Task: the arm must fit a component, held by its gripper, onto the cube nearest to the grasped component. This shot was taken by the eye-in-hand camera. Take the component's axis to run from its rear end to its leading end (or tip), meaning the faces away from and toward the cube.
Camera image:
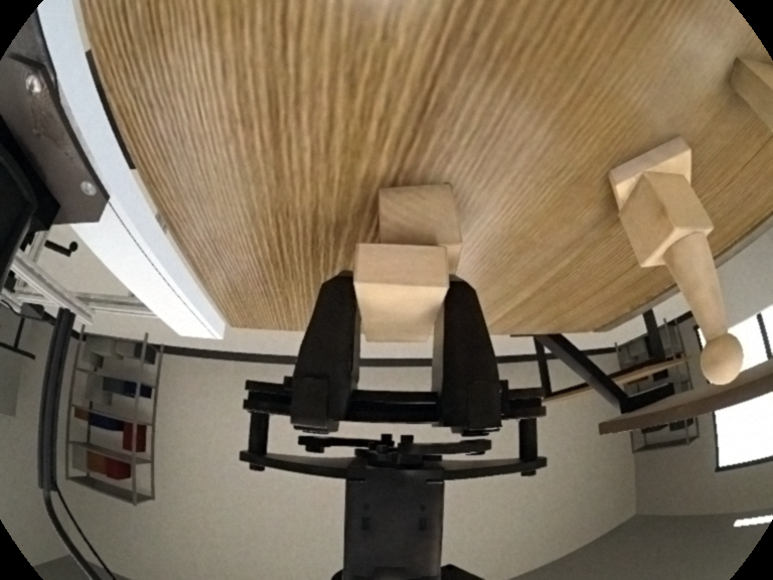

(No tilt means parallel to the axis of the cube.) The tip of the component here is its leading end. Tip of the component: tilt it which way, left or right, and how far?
4° to the left

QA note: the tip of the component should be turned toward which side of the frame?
Left

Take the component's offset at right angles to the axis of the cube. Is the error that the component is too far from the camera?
Yes

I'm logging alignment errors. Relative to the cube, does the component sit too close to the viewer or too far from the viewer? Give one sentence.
It sits too far from the viewer.

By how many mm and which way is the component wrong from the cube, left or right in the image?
9.6 mm left

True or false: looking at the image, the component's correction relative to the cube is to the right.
True

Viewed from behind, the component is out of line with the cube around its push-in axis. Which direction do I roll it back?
Counterclockwise

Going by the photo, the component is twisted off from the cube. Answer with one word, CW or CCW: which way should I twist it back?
CCW
